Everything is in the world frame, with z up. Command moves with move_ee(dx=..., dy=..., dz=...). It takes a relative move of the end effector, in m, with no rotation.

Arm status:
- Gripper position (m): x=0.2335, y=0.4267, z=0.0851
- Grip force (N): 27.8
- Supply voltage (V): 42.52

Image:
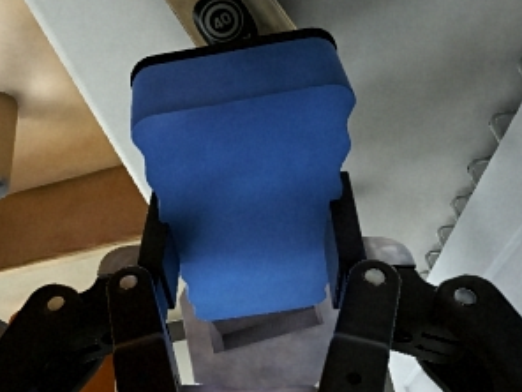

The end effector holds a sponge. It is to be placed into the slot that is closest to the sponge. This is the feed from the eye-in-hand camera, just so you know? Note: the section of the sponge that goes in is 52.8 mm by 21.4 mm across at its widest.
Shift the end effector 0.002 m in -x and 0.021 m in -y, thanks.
move_ee(dx=-0.0020, dy=-0.0210, dz=0.0000)
